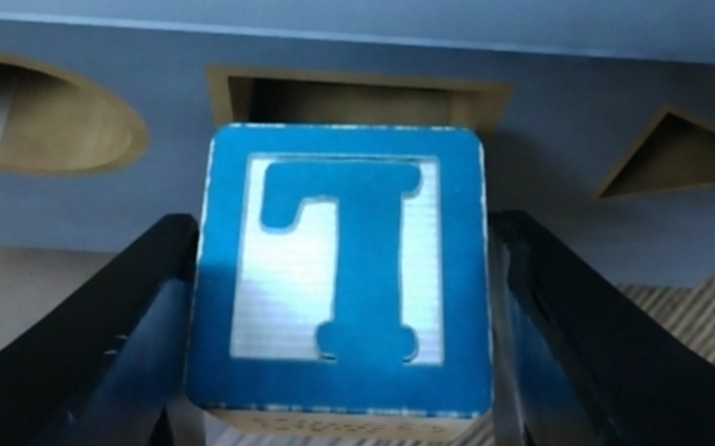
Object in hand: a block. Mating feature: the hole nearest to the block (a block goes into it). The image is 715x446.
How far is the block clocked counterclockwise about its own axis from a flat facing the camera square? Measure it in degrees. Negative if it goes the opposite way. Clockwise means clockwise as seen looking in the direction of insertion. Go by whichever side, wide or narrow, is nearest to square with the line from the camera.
2

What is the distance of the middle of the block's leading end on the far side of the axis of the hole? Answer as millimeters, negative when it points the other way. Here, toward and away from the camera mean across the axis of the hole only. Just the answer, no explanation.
-4.1

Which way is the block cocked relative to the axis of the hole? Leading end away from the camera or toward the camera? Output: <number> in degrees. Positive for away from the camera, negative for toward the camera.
-3

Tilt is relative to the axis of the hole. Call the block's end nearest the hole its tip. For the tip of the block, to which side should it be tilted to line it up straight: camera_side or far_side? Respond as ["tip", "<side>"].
["tip", "far_side"]

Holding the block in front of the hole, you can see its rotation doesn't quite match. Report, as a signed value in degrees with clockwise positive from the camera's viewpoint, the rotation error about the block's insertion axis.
-5 degrees

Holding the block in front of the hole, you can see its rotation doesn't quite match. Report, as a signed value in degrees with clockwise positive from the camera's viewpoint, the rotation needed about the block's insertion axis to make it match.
+5 degrees
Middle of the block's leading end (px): [349, 172]
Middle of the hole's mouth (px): [351, 142]
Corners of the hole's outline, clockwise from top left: [226, 75], [490, 92], [448, 194], [242, 181]
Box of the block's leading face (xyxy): [215, 121, 479, 212]
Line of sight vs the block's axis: 69 degrees
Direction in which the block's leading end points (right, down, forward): [0.04, -0.88, 0.47]
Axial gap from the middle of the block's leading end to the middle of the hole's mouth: 6.4 mm
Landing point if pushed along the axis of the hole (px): [351, 128]
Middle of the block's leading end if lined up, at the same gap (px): [349, 185]
